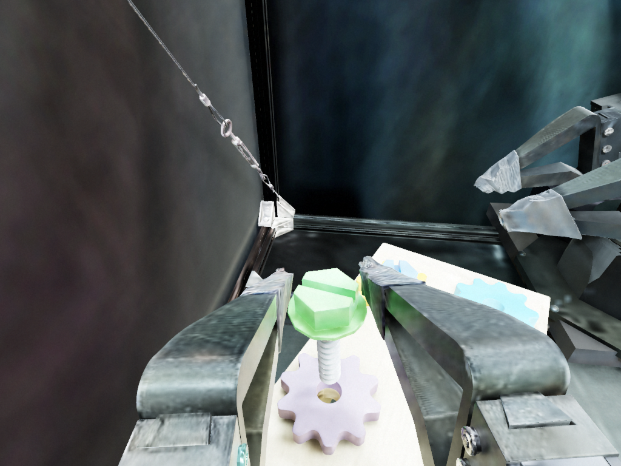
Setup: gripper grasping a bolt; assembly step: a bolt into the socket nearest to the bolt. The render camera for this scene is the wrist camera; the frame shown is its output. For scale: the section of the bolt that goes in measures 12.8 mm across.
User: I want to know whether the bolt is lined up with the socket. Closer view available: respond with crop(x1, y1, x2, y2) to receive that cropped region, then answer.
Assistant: crop(260, 310, 400, 450)
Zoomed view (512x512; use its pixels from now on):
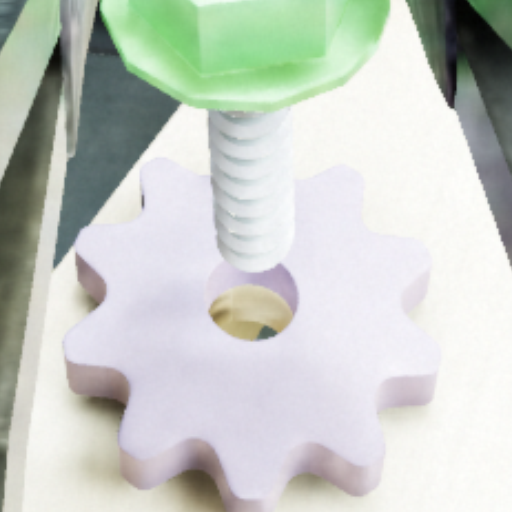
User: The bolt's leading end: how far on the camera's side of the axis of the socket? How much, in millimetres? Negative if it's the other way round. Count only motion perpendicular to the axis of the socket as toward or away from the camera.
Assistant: -1.8
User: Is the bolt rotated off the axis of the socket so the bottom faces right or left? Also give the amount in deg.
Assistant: Right, 2°
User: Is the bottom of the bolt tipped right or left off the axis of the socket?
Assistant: Right
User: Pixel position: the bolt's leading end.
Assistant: (254, 238)
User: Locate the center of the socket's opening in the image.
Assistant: (251, 294)
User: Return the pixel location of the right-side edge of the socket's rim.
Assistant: (298, 297)
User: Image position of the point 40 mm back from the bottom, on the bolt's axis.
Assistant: (246, 41)
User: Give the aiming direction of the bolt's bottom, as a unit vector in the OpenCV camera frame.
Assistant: [0.05, 0.83, 0.56]
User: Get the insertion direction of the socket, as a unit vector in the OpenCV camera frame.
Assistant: [0.01, 0.82, 0.57]
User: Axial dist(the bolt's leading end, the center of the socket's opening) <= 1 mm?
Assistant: No
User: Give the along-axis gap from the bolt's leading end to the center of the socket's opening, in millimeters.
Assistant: 10.9 mm
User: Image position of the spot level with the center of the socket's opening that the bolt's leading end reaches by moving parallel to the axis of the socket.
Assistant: (253, 283)
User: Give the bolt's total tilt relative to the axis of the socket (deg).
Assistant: 2°
